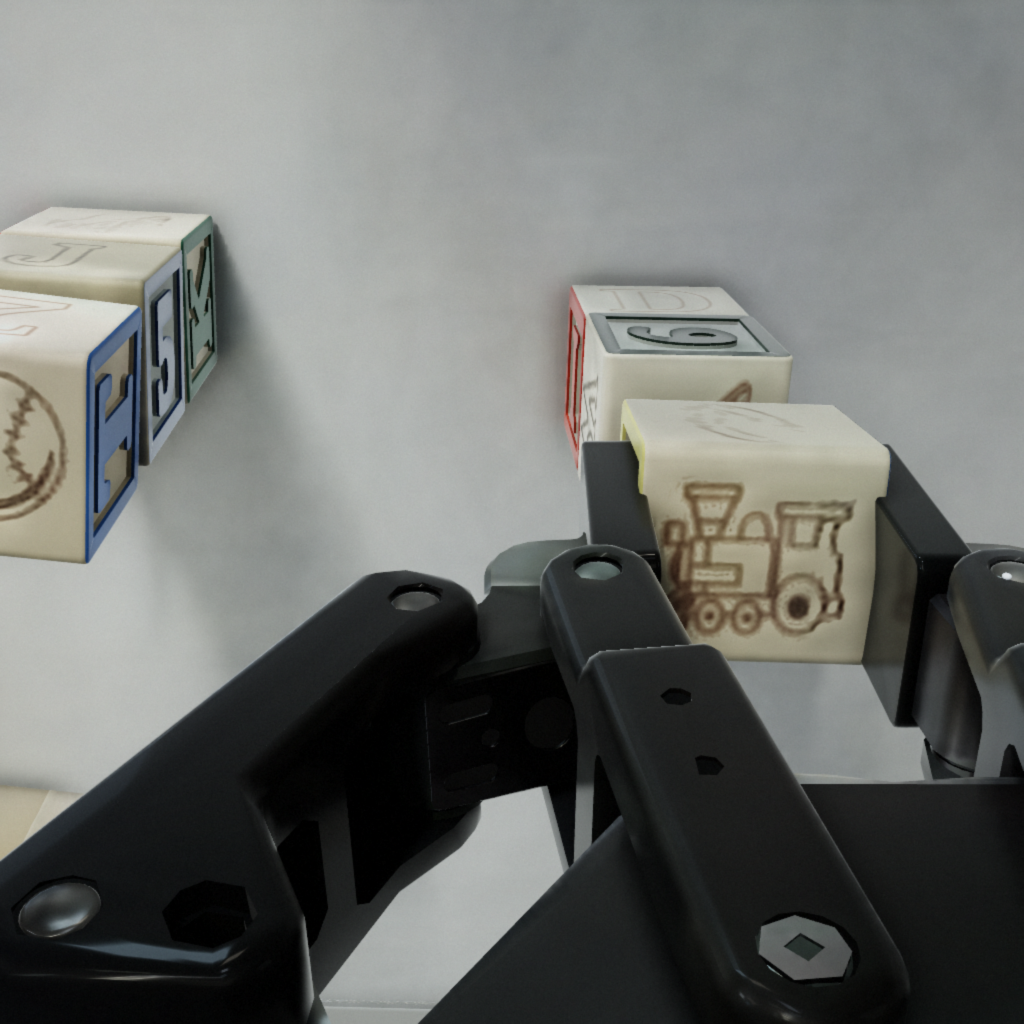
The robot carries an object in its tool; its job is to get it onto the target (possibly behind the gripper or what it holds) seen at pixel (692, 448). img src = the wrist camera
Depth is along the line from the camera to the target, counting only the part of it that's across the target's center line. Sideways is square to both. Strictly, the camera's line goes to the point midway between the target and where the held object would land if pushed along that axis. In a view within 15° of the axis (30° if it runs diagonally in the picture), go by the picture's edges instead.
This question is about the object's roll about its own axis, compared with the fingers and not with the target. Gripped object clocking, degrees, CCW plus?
-2°

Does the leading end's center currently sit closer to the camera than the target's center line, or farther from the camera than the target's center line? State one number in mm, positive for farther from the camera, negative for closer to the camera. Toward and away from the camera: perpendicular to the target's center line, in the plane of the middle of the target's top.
0.3

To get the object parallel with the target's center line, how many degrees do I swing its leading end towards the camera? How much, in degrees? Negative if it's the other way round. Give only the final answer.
6

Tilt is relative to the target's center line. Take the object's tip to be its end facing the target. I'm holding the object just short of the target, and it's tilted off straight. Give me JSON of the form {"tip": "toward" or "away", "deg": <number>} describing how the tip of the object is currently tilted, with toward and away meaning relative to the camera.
{"tip": "away", "deg": 6}
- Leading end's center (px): (719, 495)
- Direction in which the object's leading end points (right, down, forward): [0.00, -0.28, 0.96]
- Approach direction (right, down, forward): [-0.05, -0.37, 0.93]
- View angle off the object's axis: 18°
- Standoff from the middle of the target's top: 20.2 mm
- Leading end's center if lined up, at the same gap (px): (718, 494)
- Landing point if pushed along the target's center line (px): (694, 449)
